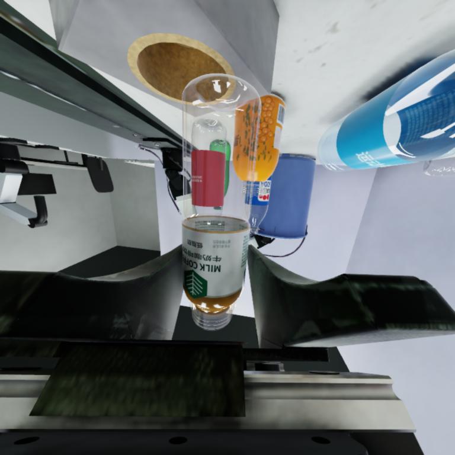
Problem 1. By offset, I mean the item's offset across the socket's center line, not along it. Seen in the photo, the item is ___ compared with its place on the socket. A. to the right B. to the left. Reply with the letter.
A
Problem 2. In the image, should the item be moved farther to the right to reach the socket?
No
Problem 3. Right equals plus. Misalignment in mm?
23.2 mm
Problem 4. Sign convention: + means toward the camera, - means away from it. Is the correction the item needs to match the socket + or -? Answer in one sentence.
The correction is -.
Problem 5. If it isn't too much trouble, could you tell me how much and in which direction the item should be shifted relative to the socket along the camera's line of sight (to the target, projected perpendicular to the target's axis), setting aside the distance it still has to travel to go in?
6.4 mm away from the camera
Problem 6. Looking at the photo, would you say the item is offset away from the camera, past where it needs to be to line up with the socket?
No
